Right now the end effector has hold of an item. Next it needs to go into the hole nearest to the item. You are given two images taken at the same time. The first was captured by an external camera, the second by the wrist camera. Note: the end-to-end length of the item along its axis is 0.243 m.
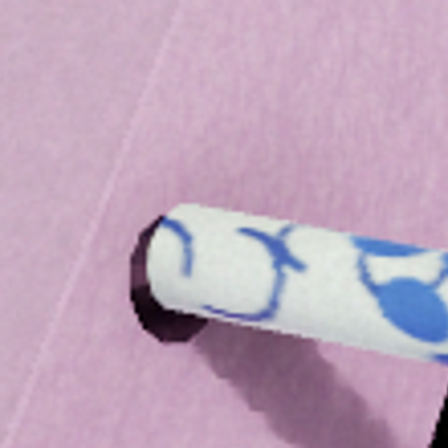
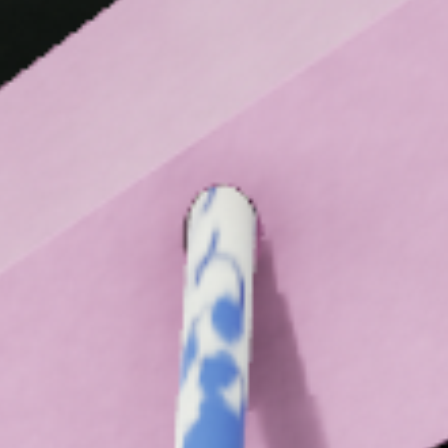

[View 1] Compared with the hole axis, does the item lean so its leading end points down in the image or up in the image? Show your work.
Leading end at (171, 254)
20 mm back along its center line: (419, 302)
If it were straight, that would be at (402, 243)
The difference has a component of 59.5 px down in the image
At about 15.71 px/mm, that's 59.5 / 15.71 = 3.8 mm
Its rear end leans asin(3.8 / 20) = 11° that way, so its leading end points up in the image
Final answer: up
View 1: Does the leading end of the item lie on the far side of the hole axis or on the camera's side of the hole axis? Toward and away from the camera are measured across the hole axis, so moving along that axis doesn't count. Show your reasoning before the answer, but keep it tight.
View 1: leading end at (171, 254), hole at (173, 279)
View 2: leading end at (222, 218), hole at (222, 236)
Let g be the gap along the axis, d the offset away from view 1's camera, and s the offset downward in view 1
s ≈ -1.7 mm
In view 1 it looks -0.1 mm out along the axis: 0.74 g + 0.68 d = -0.1
In view 2 it looks -0.1 mm across the axis (right is positive): 0.9 d - 0.44 s = -0.1
Solving: g = 0.7 mm, d = -0.9 mm
Final answer: camera's side
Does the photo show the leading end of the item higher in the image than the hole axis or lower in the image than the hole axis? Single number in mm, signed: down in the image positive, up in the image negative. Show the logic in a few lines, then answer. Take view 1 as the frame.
Leading end at (171, 254), hole at (173, 279)
Gap along the axis ≈ 0.7 mm
Pushed straight in, it lands at (163, 254)
Its miss has a component of 24.6 px up in the image
Scale that way ≈ 14.92 px/mm
Offset = 24.6 / 14.92 = 1.6 mm
Final answer: -1.6
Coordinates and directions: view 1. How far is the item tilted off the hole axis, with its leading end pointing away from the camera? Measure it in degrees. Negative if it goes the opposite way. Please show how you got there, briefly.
If it were straight, the item would be seen about 47° from end-on
It's seen about 54° from end-on
Its rear end leans 54 - 47 = 7° away from the camera, so its leading end points towards the camera
Final answer: -7
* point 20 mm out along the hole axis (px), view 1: (403, 269)
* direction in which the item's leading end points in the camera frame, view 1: [-0.86, -0.08, 0.50]
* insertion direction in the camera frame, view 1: [-0.81, 0.12, 0.58]
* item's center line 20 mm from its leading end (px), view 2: (214, 368)
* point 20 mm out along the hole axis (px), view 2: (214, 338)
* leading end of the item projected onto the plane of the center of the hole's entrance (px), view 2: (223, 214)
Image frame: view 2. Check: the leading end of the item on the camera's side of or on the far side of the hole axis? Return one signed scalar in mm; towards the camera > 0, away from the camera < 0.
1.9
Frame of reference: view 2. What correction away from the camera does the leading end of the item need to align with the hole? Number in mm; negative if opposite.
1.9
